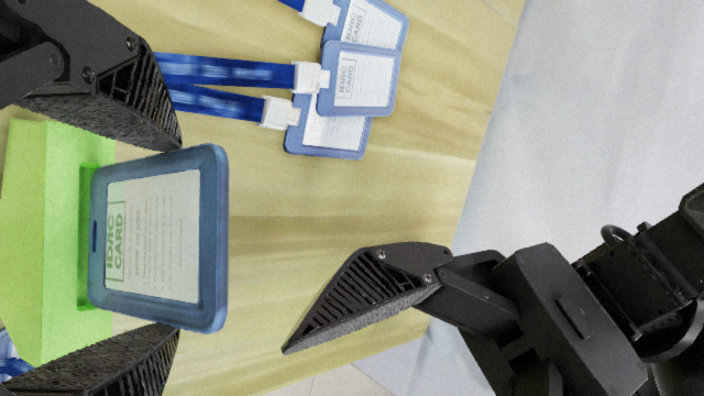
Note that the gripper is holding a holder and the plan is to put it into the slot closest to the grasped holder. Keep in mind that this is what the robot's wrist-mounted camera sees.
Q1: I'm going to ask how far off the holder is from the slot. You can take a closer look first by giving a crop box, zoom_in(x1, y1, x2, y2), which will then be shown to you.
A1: zoom_in(0, 110, 270, 380)
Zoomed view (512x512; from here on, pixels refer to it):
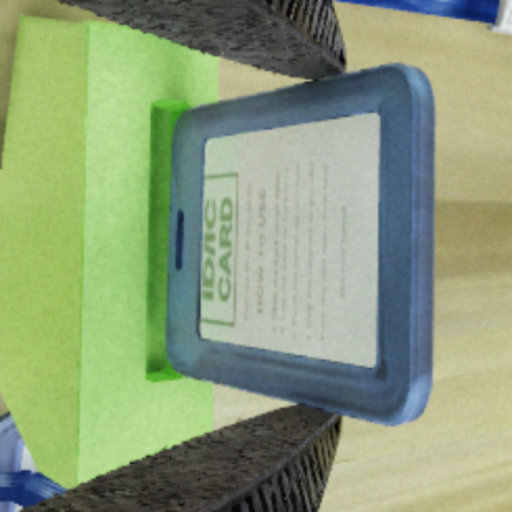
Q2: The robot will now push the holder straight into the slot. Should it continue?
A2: Yes. It's lined up and straight, so push it straight in.
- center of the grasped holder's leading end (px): (177, 240)
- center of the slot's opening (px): (170, 239)
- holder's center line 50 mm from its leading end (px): (268, 240)
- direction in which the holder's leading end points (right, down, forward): [-0.77, 0.05, 0.63]
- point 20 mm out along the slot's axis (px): (200, 239)
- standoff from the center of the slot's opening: 3.0 mm
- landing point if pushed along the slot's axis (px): (173, 240)
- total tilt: 2 deg
